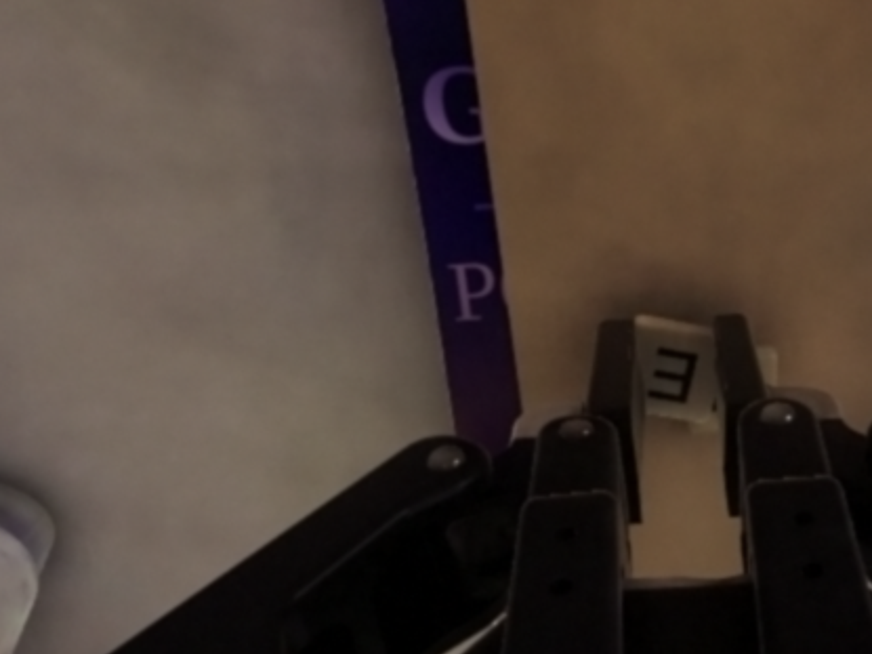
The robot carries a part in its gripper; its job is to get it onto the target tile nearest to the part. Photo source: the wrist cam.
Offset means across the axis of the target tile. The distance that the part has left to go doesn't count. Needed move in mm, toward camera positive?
-13.4 mm
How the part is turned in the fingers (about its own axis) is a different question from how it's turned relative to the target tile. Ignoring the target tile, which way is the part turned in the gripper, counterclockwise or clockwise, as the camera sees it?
It's turned clockwise in the gripper.
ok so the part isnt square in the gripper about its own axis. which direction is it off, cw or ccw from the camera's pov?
cw
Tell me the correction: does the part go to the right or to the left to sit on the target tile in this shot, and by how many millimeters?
To the right, 11.5 millimeters
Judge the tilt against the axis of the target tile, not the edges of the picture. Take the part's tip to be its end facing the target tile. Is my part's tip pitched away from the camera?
Yes.
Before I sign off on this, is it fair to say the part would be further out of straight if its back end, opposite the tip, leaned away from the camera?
No
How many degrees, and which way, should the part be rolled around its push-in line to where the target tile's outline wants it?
15° counterclockwise.
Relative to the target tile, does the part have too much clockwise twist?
Yes.
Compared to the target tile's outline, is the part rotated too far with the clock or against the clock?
with
